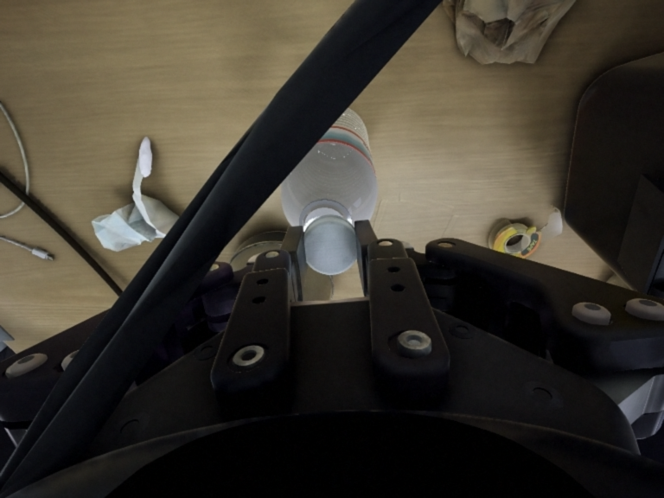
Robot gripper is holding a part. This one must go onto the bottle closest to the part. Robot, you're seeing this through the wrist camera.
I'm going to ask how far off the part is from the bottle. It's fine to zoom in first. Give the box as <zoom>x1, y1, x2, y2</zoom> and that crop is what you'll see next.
<zoom>270, 190, 380, 300</zoom>
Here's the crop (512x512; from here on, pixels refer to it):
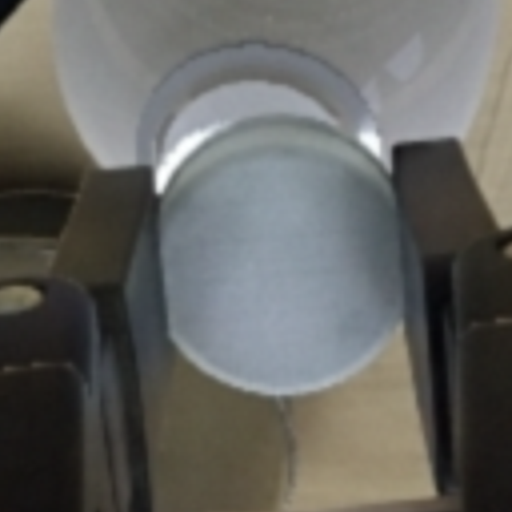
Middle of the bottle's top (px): [251, 208]
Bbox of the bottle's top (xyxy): [154, 120, 349, 288]
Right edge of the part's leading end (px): [408, 252]
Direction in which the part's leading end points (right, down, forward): [-0.02, -0.34, 0.94]
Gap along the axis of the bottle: 5.3 mm
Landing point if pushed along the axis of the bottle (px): [282, 214]
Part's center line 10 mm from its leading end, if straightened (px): [275, 294]
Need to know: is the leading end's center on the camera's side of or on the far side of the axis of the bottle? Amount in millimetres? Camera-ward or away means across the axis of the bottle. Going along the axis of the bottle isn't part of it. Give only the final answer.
0.4 mm to the far side
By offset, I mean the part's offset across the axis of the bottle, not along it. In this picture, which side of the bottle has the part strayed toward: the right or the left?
It has strayed toward the right.
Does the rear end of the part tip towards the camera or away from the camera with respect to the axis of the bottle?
Towards
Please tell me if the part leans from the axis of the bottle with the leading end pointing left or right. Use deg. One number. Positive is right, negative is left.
-2
